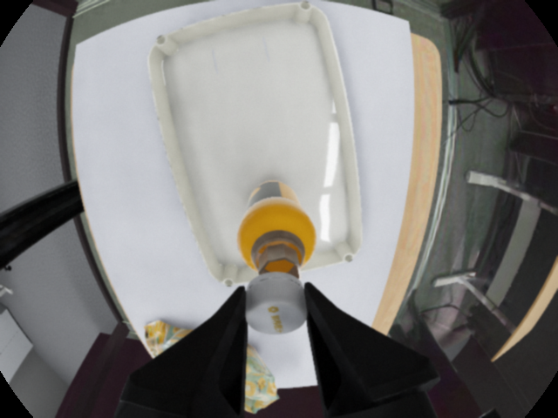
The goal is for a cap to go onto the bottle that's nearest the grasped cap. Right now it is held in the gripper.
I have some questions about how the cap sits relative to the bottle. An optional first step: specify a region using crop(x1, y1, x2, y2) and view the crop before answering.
crop(220, 220, 330, 330)
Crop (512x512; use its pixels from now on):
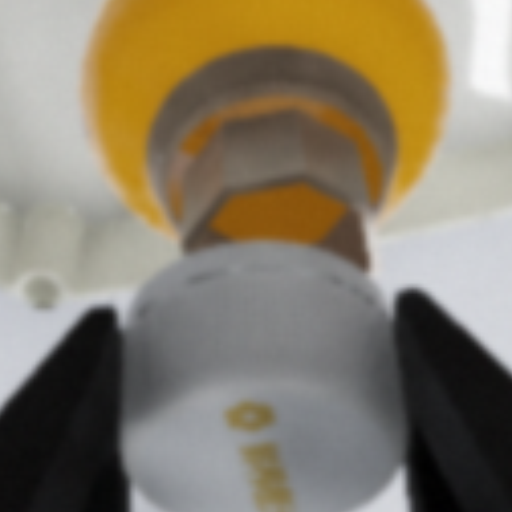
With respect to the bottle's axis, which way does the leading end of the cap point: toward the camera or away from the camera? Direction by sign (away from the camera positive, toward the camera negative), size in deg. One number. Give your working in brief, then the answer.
If it were straight, the cap would be seen about 42° from end-on
It's seen about 49° from end-on
Its back end leans 49 - 42 = 7° away from the camera, so its leading end points toward the camera
Answer: -7
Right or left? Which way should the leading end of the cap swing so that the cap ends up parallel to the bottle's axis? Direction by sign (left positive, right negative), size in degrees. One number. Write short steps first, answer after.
Leading end at (258, 333)
10 mm back along its center line: (261, 400)
If it were straight, that would be at (262, 393)
The difference has a component of 1.1 px left
At about 9.21 px/mm, that's 1.1 / 9.21 = 0.1 mm
Its back end leans asin(0.1 / 10) = 1° that way, so its leading end points right
Answer: 1
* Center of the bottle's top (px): (283, 258)
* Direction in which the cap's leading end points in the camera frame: [-0.05, -0.46, 0.88]
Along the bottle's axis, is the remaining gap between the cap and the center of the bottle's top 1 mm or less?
No
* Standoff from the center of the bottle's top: 12.1 mm
